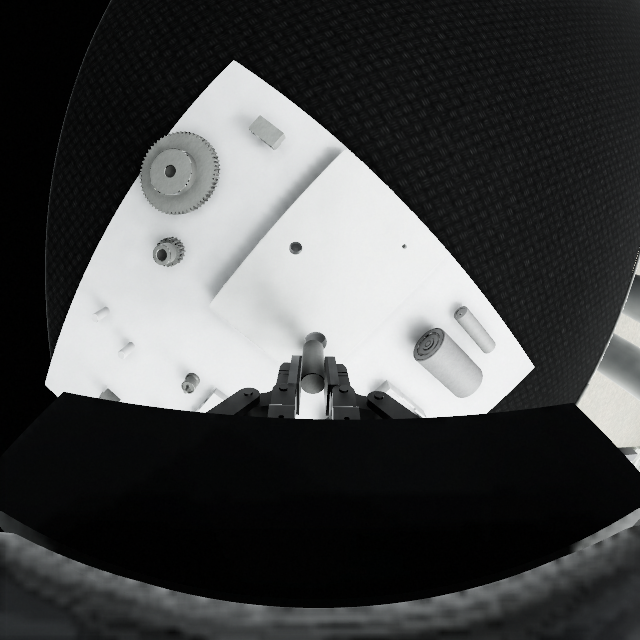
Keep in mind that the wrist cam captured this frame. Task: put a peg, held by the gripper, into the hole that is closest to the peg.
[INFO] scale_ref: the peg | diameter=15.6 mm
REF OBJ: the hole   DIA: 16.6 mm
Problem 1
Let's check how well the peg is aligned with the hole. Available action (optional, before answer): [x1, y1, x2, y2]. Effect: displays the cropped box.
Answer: [260, 310, 360, 410]
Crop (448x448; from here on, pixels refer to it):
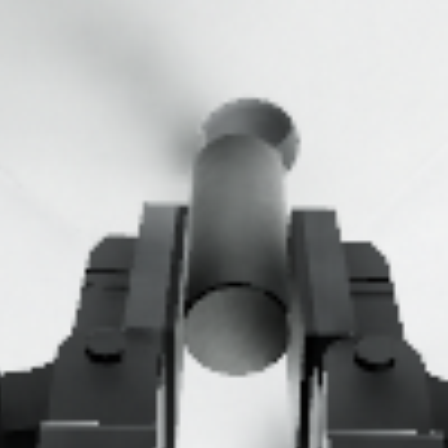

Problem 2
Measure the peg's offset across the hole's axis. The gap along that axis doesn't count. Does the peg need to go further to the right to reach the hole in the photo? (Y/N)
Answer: Y

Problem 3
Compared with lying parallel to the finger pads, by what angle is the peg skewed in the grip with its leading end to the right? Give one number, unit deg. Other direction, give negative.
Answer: 0

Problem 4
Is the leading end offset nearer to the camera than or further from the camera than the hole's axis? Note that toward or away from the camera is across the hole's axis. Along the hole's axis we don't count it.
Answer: Further

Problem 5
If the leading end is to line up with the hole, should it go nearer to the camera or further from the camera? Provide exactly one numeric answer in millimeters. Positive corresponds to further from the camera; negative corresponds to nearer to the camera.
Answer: -5.1
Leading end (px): (238, 174)
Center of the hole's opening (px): (249, 144)
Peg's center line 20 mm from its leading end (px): (237, 231)
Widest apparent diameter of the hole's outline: 100 px
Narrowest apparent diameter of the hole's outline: 90 px
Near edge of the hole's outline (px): (248, 98)
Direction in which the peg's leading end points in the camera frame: [-0.01, -0.36, 0.93]
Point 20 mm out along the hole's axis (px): (250, 198)
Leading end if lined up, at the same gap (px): (249, 146)
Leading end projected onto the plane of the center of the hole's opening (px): (238, 171)
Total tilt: 1°
